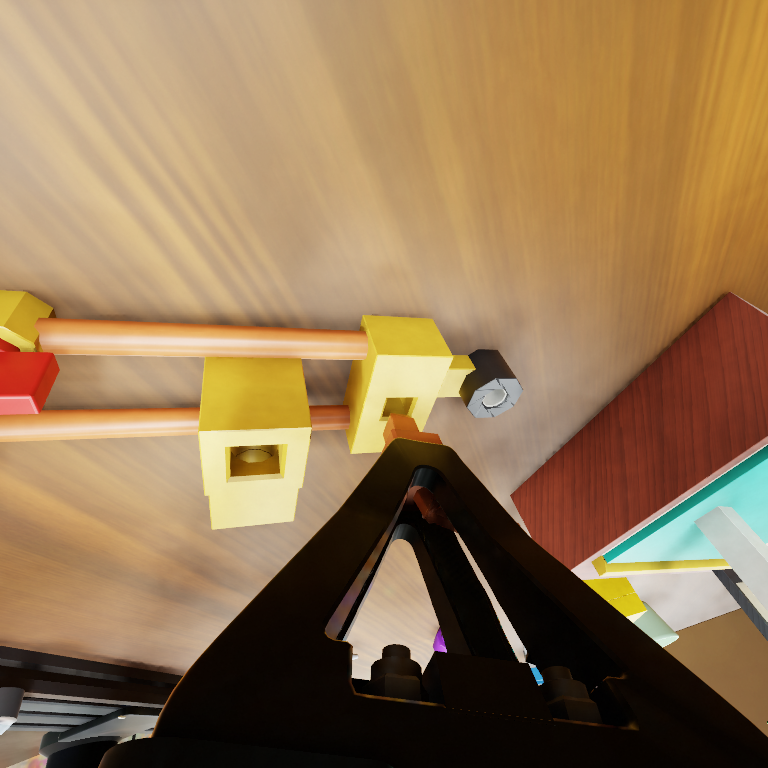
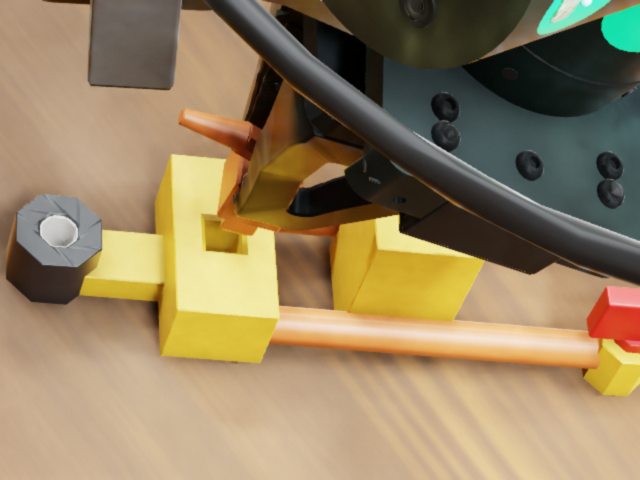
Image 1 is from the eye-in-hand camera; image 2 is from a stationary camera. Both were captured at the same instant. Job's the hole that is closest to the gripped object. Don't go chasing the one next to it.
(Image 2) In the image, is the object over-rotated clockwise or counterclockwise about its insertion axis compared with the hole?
clockwise

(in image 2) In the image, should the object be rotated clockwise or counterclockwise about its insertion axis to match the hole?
counterclockwise

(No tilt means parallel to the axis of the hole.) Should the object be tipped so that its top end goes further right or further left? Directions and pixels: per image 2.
left

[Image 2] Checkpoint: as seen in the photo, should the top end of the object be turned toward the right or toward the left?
left

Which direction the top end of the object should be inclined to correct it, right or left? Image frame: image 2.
It should be inclined to the left.

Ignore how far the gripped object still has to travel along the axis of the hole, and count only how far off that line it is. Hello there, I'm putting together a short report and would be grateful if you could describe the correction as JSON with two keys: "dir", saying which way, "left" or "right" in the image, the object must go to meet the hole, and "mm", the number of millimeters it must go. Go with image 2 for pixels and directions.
{"dir": "left", "mm": 1.3}

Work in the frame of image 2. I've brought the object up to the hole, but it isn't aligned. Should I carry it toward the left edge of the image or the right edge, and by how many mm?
The left edge, 1.3 mm

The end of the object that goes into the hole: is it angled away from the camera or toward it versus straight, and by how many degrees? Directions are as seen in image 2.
Away from the camera, 7°

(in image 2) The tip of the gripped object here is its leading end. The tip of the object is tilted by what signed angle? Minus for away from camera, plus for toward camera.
-7°

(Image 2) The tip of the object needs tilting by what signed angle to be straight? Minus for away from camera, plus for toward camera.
+7°

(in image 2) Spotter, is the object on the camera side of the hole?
No

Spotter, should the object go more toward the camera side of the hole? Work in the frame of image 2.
Yes

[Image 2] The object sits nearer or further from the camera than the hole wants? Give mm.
Further, 1.3 mm.
